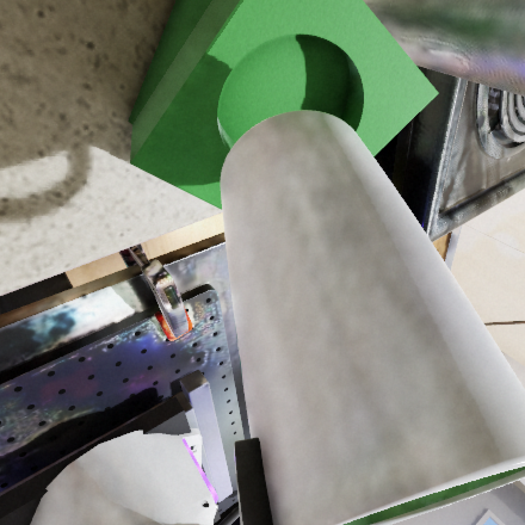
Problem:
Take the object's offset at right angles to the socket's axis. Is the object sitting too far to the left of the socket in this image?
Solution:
Yes
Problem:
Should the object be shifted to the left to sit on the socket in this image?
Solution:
No
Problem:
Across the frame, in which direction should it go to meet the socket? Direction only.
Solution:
right
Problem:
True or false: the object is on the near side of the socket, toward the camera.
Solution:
False
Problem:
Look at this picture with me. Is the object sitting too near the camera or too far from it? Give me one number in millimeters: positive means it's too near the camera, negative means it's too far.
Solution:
-6.8 mm
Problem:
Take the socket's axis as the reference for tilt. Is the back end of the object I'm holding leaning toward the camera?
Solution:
No.
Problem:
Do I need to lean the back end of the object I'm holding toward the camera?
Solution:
Yes.
